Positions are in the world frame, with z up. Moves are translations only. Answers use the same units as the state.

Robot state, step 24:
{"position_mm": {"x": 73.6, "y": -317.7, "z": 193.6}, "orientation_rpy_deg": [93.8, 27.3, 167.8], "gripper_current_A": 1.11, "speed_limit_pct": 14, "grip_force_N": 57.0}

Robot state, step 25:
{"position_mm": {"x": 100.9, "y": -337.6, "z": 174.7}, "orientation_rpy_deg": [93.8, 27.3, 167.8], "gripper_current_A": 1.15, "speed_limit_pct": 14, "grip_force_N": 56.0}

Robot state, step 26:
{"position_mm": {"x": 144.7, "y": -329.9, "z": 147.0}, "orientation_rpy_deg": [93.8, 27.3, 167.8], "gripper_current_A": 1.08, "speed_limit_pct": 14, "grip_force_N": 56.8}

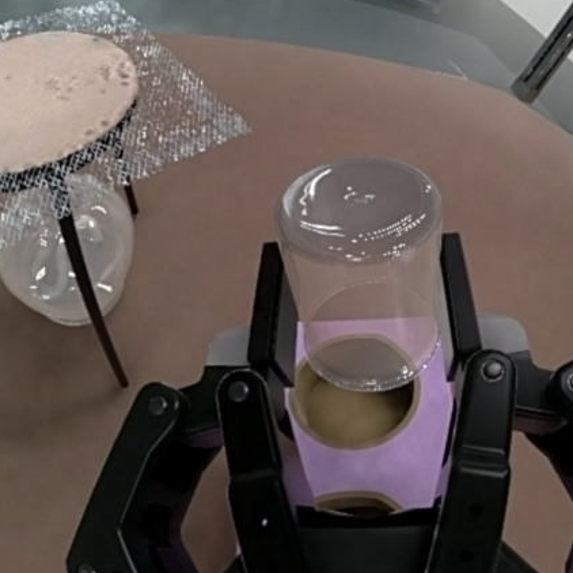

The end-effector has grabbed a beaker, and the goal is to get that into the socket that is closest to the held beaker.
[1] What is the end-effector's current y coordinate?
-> -329.9 mm
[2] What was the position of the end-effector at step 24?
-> {"x": 73.6, "y": -317.7, "z": 193.6}
